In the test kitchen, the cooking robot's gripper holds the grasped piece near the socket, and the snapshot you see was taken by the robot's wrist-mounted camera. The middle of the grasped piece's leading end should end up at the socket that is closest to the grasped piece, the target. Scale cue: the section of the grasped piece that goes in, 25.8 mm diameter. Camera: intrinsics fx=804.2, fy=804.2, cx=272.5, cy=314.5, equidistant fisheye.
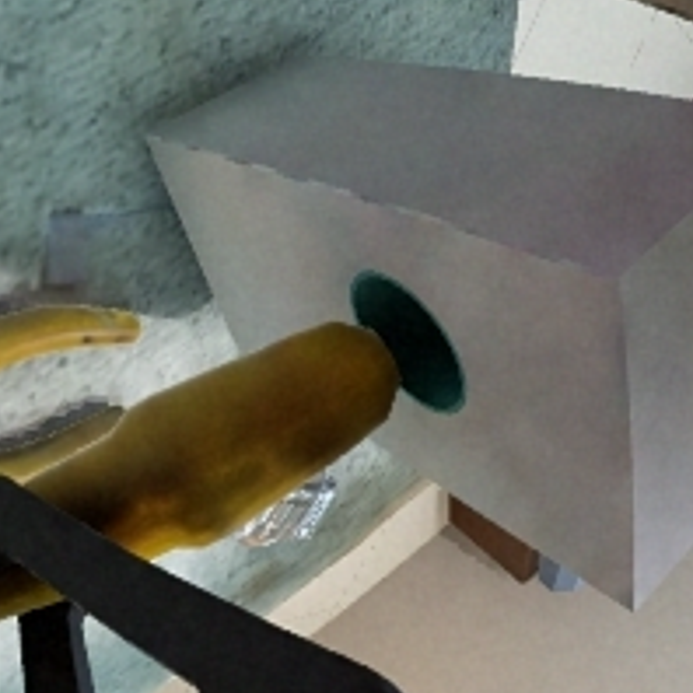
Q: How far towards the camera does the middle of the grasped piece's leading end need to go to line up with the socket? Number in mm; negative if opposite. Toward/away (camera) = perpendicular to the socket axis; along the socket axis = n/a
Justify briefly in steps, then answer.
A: Leading end at (385, 355), socket at (405, 344)
Gap along the axis ≈ 4.3 mm
Pushed straight in, it lands at (403, 342)
Its miss has a component of 0.1 px farther from the camera
Scale that way ≈ 2.55 px/mm
Offset = 0.1 / 2.55 = 0.0 mm
=> 0.0
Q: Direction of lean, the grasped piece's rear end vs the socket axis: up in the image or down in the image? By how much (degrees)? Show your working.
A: Leading end at (385, 355)
50 mm back along its center line: (120, 503)
If it were straight, that would be at (134, 534)
The difference has a component of 35.4 px up in the image
At about 6.38 px/mm, that's 35.4 / 6.38 = 5.5 mm
Its rear end leans asin(5.5 / 50) = 6° that way, so its leading end points down in the image
=> up, 6°
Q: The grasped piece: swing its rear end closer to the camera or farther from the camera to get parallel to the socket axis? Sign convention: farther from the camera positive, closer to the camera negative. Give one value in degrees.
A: -11
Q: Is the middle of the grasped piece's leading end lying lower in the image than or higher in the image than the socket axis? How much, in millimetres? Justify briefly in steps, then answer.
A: Leading end at (385, 355), socket at (405, 344)
Gap along the axis ≈ 4.3 mm
Pushed straight in, it lands at (403, 342)
Its miss has a component of 3.4 px up in the image
Scale that way ≈ 5.92 px/mm
Offset = 3.4 / 5.92 = 0.6 mm
=> higher, 0.6 mm
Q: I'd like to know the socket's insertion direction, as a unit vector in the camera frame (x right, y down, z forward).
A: [0.79, -0.52, 0.32]
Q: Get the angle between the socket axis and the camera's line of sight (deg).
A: 65°
